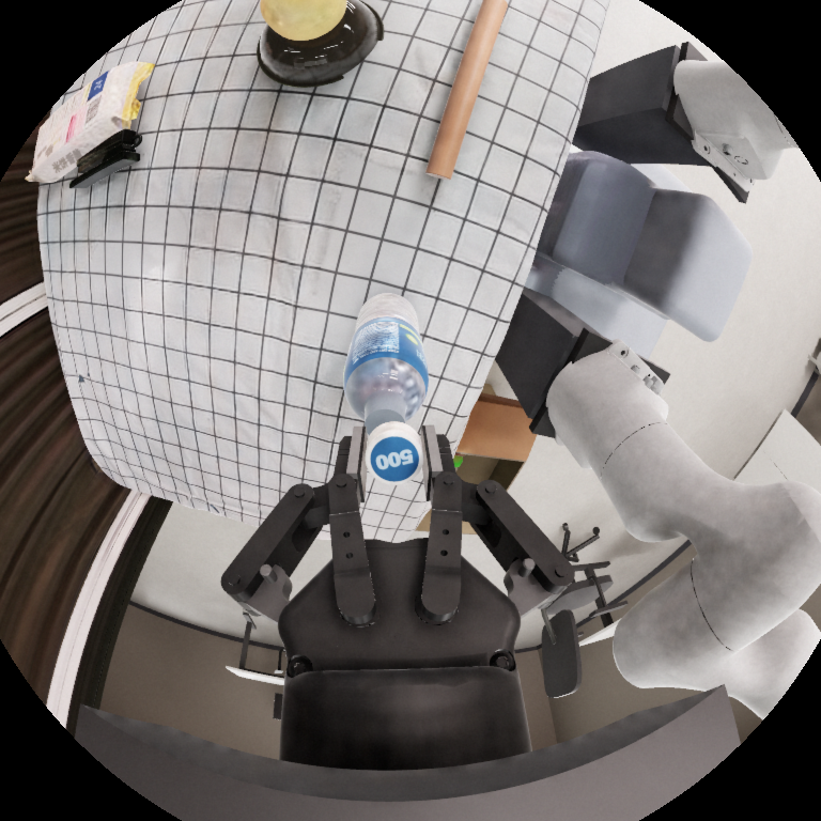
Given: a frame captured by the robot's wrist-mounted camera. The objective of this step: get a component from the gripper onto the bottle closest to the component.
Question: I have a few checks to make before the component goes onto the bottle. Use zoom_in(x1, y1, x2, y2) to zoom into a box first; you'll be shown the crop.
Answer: zoom_in(330, 370, 460, 500)
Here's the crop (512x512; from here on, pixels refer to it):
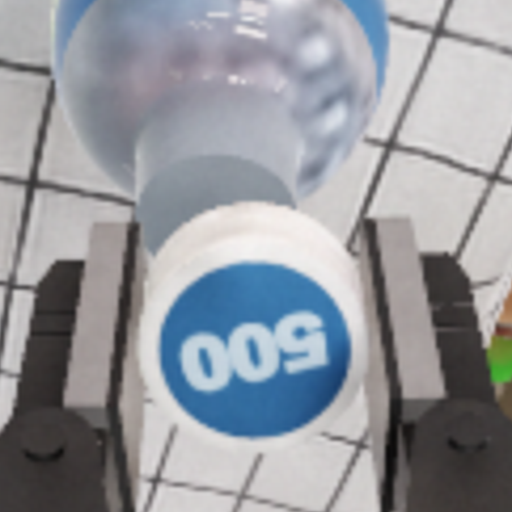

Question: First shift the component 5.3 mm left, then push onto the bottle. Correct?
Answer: Not yet. Swing the component's tail end 23° farther from the camera, pivoting on its leading end. Then make that move, and push it straight on.

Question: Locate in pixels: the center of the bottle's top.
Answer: [216, 220]

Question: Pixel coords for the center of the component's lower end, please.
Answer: [253, 308]

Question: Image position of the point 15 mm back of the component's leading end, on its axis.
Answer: [254, 346]

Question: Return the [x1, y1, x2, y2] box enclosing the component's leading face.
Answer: [142, 202, 363, 408]

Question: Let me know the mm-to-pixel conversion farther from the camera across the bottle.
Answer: 5.1

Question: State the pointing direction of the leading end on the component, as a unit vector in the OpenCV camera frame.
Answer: [-0.06, -0.22, 0.97]

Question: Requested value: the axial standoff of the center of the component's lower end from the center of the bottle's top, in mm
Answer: 20.6 mm

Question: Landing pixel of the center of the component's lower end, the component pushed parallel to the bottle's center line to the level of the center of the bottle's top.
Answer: [251, 218]

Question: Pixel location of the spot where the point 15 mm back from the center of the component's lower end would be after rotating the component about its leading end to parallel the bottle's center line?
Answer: [254, 384]
